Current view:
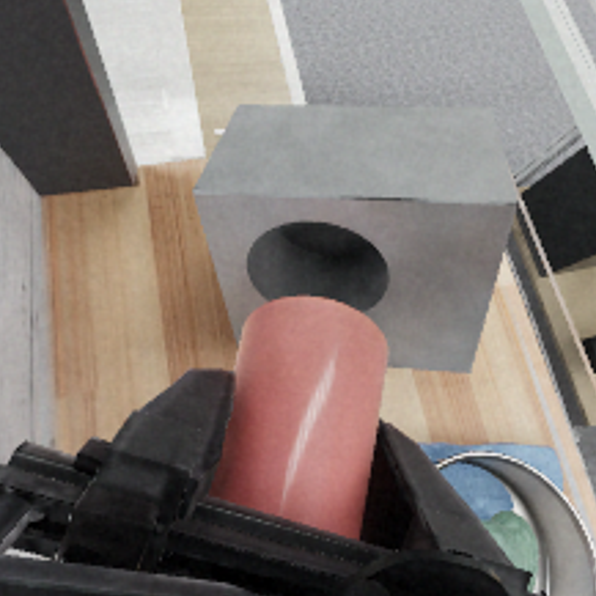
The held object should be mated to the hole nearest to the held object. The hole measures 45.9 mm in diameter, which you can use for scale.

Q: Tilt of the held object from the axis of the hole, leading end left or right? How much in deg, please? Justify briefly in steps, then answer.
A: Leading end at [314, 347]
30 mm back along its center line: [295, 447]
If it were straight, that would be at [297, 451]
The difference has a component of 2.8 px left
At about 4.12 px/mm, that's 2.8 / 4.12 = 0.7 mm
Its back end leans asin(0.7 / 30) = 1° that way, so its leading end points right
So: Right, 1°

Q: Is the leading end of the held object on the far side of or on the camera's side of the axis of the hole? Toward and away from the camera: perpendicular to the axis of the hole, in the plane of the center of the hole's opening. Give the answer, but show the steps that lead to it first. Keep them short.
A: Leading end at [314, 347], hole at [317, 275]
Gap along the axis ≈ 23.4 mm
Pushed straight in, it lands at [324, 286]
Its miss has a component of 9.5 px away from the camera
Scale that way ≈ 2.05 px/mm
Offset = 9.5 / 2.05 = 4.6 mm
So: Far side

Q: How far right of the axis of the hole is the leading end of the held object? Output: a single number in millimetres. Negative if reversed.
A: 2.9
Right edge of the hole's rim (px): [387, 287]
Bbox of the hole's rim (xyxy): [246, 221, 389, 319]
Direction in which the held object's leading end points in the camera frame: [0.13, -0.61, 0.78]
